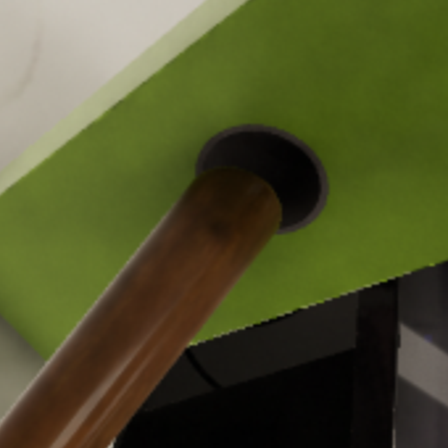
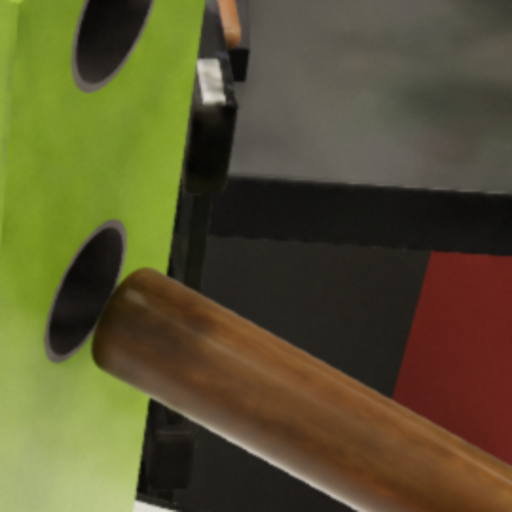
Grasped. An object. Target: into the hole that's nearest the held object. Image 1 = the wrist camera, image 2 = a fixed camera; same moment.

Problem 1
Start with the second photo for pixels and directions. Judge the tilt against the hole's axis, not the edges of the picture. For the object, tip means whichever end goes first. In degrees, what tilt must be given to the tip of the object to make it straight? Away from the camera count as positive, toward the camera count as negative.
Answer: +2.4°
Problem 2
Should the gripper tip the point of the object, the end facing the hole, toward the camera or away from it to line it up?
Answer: Away from it
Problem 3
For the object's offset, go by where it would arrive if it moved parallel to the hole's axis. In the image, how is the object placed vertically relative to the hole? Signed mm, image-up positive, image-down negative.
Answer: -0.8 mm
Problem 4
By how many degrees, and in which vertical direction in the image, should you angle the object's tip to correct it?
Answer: 2.9° down
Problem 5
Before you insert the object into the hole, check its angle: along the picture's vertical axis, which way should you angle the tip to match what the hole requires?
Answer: Down
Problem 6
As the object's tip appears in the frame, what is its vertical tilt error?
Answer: Tip tilted up
